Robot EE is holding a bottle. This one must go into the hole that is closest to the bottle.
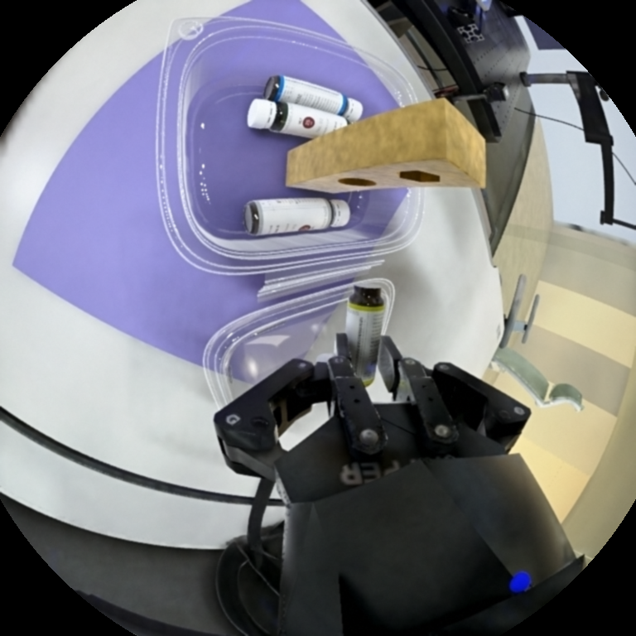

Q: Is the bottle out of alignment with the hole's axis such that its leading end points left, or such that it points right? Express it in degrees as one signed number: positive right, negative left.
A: -1
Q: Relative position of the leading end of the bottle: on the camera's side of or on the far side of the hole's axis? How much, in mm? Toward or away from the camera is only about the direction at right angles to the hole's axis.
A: Hard to tell from this view: probably between 8.0 mm to the camera's side and 6.0 mm to the far side. A closer look or another angle would help.
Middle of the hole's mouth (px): [357, 182]
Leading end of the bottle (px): [367, 285]
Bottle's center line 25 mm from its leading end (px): [364, 322]
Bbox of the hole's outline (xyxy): [337, 178, 376, 186]
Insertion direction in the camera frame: [0.05, -0.94, -0.34]
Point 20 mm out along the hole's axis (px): [355, 212]
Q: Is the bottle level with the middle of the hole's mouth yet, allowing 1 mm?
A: No
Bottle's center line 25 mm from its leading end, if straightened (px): [363, 322]
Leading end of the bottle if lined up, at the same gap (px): [350, 282]
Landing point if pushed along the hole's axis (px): [376, 182]
